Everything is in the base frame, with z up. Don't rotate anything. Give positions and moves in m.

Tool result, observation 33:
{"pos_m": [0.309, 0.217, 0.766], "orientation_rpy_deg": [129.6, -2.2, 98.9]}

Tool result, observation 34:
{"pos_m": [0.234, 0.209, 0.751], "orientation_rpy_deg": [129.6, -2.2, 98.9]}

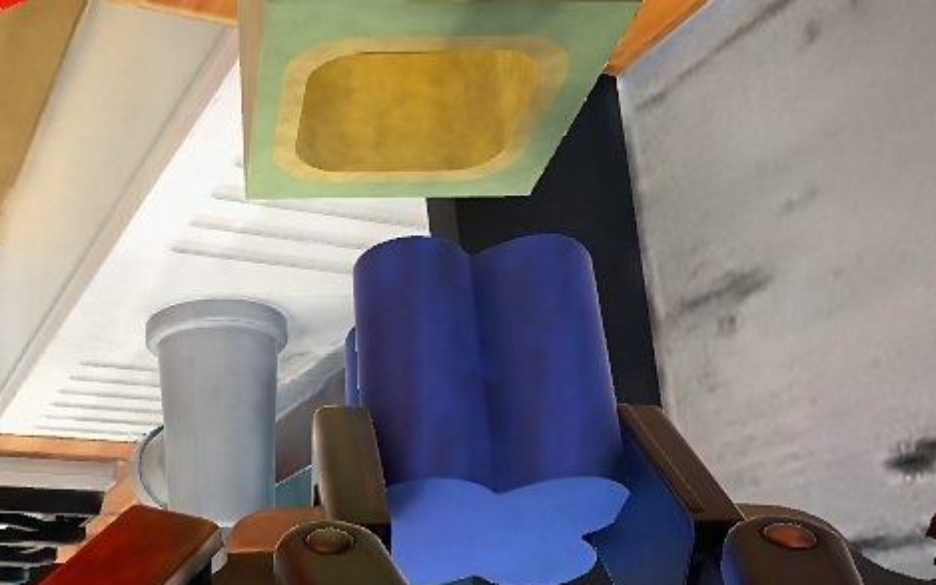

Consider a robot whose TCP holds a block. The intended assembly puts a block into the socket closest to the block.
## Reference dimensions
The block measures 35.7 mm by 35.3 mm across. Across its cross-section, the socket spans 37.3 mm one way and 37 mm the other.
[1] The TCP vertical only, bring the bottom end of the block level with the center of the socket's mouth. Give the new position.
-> [0.234, 0.209, 0.716]

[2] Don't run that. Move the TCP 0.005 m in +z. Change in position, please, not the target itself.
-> [0.000, 0.000, 0.005]

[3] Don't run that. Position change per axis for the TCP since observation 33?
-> [-0.075, -0.008, -0.015]
